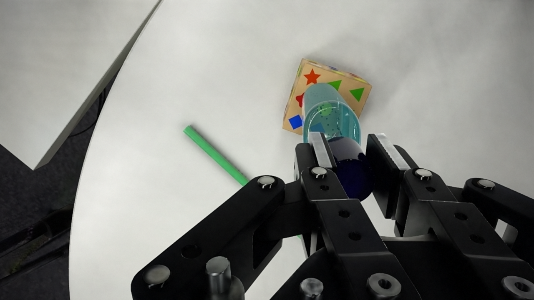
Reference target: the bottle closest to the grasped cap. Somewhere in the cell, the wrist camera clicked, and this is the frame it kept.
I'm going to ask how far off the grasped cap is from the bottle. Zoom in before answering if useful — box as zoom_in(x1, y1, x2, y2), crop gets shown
zoom_in(280, 90, 380, 190)
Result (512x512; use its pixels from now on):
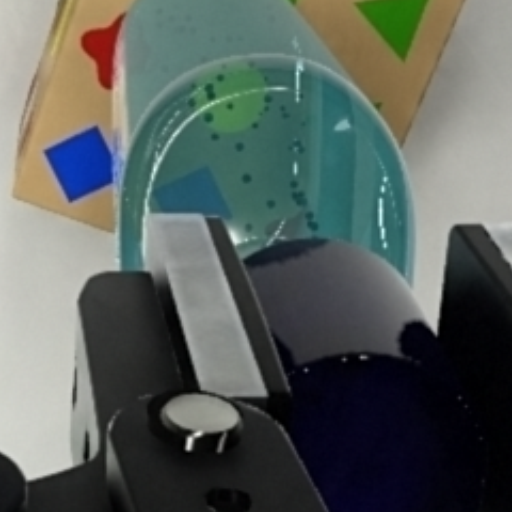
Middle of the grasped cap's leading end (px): (305, 342)
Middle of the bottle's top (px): (276, 316)
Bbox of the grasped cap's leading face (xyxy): [191, 236, 421, 443]
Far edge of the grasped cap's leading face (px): (335, 438)
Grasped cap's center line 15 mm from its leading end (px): (331, 414)
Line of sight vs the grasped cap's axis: 27°
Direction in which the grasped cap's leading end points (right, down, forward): [0.04, -0.42, 0.91]
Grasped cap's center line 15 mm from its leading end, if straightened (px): (324, 398)
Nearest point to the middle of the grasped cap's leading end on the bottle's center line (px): (285, 347)
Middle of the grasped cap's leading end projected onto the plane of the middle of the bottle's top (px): (295, 311)

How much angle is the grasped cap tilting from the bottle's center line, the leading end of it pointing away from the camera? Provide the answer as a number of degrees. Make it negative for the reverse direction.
-7

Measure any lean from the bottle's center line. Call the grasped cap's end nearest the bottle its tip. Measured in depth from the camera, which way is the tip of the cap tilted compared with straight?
Toward the camera

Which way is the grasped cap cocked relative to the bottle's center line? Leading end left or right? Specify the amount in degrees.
1° left
